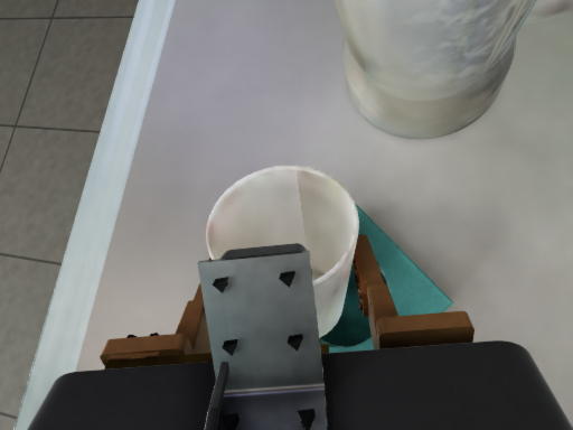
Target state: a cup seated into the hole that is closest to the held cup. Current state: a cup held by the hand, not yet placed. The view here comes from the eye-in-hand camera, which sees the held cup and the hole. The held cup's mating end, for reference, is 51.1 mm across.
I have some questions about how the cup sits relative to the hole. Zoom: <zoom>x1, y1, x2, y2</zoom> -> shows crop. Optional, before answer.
<zoom>130, 110, 450, 430</zoom>
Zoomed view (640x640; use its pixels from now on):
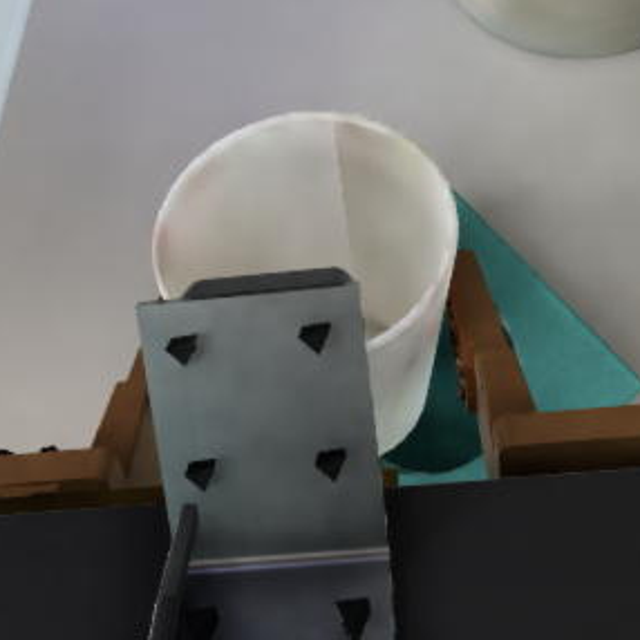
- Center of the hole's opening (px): (415, 368)
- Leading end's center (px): (344, 384)
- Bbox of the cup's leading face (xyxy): [264, 311, 427, 465]
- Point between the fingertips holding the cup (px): (320, 290)
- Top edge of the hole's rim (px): (412, 267)
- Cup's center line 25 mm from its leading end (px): (333, 342)
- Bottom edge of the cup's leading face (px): (342, 465)
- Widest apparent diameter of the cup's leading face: 164 px
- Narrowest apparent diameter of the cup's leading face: 152 px
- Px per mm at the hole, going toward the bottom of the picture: 3.7
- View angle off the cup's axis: 25°
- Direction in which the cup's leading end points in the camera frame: [0.14, 0.57, 0.81]
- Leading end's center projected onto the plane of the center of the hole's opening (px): (351, 387)
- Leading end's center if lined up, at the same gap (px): (411, 365)
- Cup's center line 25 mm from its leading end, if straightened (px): (324, 377)
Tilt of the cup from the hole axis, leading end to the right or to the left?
Left
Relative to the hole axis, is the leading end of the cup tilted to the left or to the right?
Left
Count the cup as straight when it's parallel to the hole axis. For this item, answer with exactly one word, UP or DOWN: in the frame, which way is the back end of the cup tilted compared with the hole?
UP
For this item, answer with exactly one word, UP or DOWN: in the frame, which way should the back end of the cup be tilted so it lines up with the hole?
DOWN
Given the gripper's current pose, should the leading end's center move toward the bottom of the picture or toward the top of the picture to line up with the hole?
Up
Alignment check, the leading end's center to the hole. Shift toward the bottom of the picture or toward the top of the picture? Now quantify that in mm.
Up, 4.7 mm
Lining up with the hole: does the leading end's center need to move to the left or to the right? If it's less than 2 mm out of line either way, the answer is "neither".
Right
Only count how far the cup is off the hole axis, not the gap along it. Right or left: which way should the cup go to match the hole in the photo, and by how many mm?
Right, 18.0 mm
